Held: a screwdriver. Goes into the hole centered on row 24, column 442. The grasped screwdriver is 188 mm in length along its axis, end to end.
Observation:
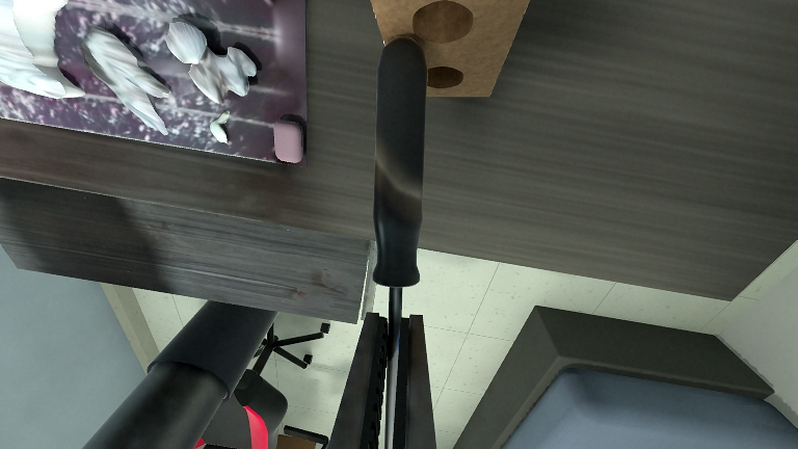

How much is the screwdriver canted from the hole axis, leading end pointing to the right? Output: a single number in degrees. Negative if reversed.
-2

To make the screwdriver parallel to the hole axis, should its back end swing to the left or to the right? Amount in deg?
Left, 2°

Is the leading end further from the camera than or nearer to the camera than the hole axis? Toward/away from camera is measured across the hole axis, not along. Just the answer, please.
Further

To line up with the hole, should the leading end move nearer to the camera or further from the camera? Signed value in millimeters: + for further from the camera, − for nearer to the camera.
-9

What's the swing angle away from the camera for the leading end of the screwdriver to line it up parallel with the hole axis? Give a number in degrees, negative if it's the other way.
0

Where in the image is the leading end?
(403, 42)

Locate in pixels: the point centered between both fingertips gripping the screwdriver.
(393, 339)

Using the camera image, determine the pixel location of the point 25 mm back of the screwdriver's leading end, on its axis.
(401, 111)

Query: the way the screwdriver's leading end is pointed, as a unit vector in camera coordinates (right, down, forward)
[0.03, -1.00, -0.04]

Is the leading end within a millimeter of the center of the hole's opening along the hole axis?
Yes

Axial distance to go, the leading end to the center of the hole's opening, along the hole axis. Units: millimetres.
0 mm

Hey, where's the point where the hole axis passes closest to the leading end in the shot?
(442, 25)

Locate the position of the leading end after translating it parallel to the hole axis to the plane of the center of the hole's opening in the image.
(403, 40)

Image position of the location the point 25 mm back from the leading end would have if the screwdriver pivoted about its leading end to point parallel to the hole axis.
(399, 111)
